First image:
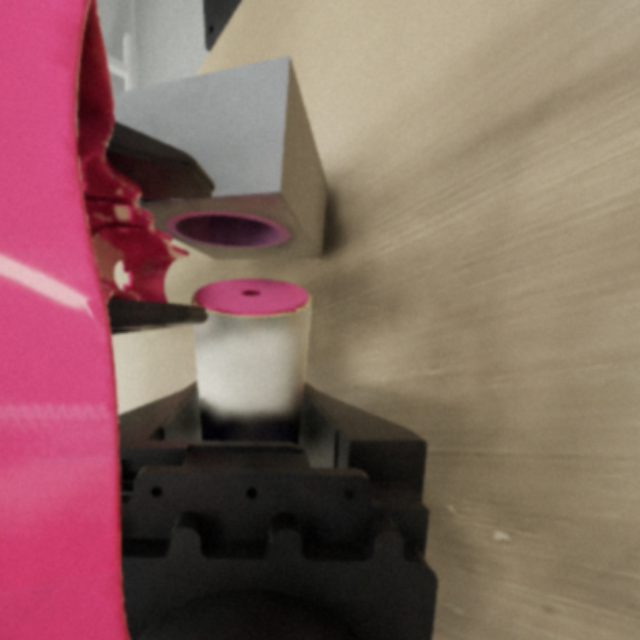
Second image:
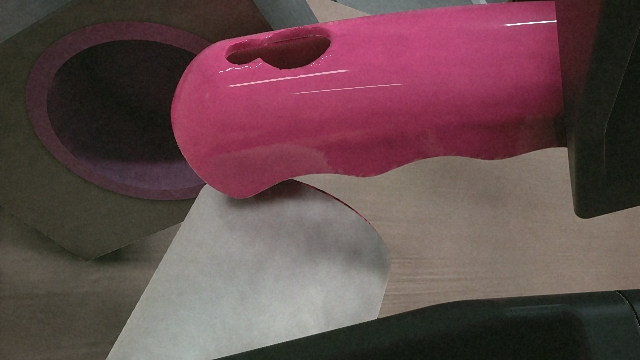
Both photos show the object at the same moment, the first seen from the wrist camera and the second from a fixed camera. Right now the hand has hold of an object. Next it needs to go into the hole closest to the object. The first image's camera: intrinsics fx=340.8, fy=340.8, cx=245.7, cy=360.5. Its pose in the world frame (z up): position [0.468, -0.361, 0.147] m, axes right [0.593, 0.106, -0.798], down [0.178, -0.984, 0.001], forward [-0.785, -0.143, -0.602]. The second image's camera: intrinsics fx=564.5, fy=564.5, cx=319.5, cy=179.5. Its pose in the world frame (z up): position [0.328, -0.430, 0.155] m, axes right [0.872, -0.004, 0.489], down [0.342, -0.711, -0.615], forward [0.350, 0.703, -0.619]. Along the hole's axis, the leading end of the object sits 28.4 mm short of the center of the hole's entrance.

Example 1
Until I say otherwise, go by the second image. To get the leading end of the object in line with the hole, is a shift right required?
No

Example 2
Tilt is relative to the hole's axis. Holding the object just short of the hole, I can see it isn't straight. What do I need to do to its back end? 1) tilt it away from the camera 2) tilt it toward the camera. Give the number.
2

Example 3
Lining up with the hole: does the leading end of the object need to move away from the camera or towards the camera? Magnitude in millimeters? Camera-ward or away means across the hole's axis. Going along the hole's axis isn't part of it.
Towards, 1.7 mm

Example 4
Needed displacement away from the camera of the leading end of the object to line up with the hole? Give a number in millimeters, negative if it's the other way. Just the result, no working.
-1.7

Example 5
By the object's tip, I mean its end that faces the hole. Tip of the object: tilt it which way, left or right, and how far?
20.5° to the left

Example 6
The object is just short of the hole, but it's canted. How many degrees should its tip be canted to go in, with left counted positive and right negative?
+20.5°
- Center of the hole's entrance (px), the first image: (228, 233)
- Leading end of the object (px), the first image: (251, 292)
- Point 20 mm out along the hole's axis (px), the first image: (225, 279)
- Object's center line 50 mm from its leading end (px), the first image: (250, 407)
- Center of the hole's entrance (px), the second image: (152, 124)
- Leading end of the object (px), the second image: (294, 234)
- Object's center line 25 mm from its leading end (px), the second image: (248, 343)
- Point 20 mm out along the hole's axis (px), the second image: (139, 187)
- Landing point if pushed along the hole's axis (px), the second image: (290, 141)
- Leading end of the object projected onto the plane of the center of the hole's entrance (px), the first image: (257, 210)

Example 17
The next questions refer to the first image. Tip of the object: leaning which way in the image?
Left

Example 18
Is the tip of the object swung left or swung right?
It's swung left.
